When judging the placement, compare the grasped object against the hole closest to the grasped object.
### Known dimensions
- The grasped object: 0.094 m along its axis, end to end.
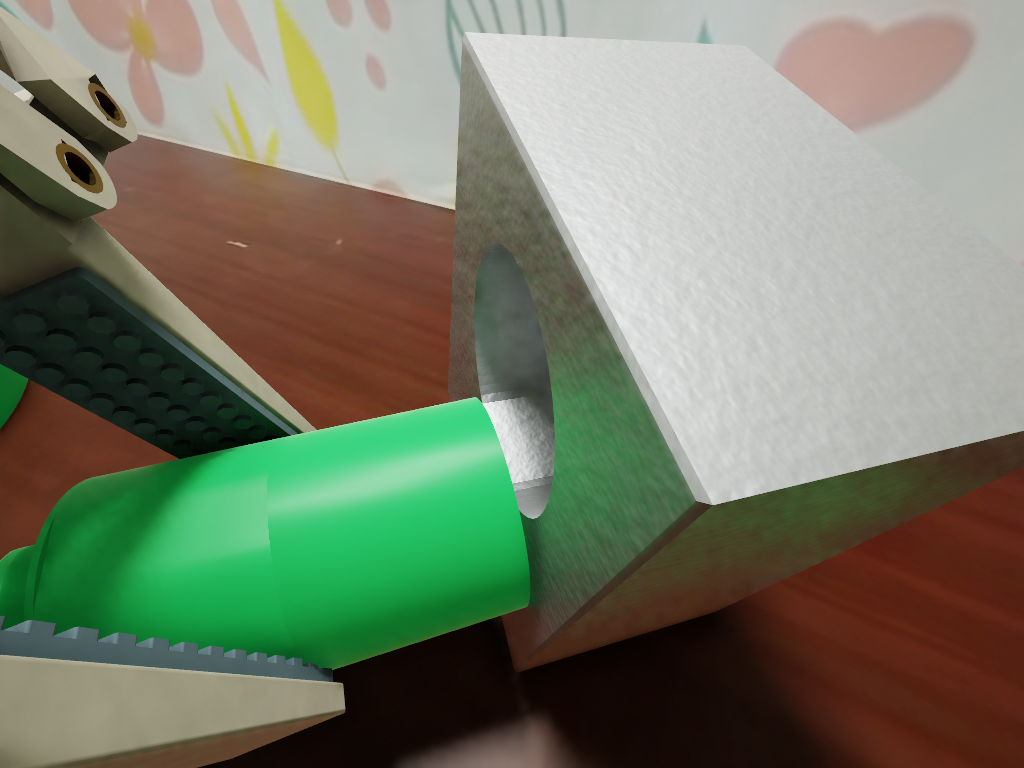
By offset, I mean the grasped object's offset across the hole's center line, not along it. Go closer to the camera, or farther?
Closer.

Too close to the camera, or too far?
Too far.

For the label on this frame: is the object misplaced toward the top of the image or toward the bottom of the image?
Bottom

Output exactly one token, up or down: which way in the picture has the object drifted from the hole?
down

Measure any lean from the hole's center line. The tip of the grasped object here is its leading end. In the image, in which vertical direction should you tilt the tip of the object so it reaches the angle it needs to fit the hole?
Down

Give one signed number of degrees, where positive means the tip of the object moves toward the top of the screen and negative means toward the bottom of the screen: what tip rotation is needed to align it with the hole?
-3

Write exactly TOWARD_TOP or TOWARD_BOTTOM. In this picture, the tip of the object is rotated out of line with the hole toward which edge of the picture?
TOWARD_TOP

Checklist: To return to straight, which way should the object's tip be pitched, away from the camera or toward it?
The tip should be pitched 2° away from the camera.
